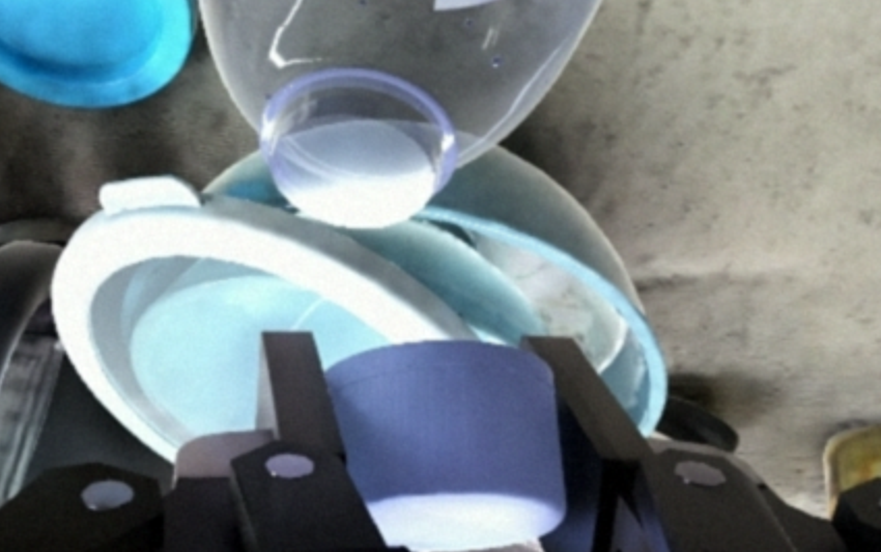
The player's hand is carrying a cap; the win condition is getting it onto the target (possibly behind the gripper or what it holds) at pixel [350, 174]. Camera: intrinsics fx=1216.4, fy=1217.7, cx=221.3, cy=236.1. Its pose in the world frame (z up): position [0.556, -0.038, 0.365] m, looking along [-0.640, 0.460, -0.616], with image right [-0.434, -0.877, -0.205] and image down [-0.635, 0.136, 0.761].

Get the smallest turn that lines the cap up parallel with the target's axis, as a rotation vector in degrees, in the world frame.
[-5, 16, 0]
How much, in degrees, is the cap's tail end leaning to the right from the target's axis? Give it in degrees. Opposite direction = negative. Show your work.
Leading end at [432, 383]
10 mm back along its center line: [438, 458]
If it were straight, that would be at [424, 450]
The difference has a component of 15.7 px to the right
At about 8.16 px/mm, that's 15.7 / 8.16 = 1.9 mm
Its tail end leans asin(1.9 / 10) = 11° that way, so its leading end points to the left
Answer: 11
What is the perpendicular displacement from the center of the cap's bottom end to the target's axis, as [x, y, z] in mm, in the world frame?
[4.4, 15.2, 0.0]
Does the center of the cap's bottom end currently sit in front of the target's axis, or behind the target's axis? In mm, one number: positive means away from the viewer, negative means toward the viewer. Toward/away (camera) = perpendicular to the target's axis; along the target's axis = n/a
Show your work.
Leading end at [432, 383], target at [350, 174]
Gap along the axis ≈ 36.3 mm
Pushed straight on, it lands at [456, 177]
Its miss has a component of 11.7 px toward the viewer
Scale that way ≈ 4.55 px/mm
Offset = 11.7 / 4.55 = 2.6 mm
Answer: -2.6
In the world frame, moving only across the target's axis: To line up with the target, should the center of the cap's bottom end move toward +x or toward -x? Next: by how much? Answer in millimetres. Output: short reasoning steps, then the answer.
Move to the right ≈ -15.6 mm, along [-0.43, -0.90, 0.00]
Move away from the viewer ≈ 2.6 mm, along [-0.90, 0.43, 0.00]
x: -15.6 × -0.43 + 2.6 × -0.9 = 4.4 mm
Answer: 4.4 mm +x
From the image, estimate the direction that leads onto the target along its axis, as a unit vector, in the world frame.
[0.00, 0.00, -1.00]
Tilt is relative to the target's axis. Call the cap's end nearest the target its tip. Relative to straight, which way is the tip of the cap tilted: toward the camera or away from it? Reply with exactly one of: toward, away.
toward
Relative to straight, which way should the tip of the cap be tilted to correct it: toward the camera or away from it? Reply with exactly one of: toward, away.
away
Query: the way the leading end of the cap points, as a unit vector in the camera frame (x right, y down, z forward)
[0.01, -0.89, 0.46]
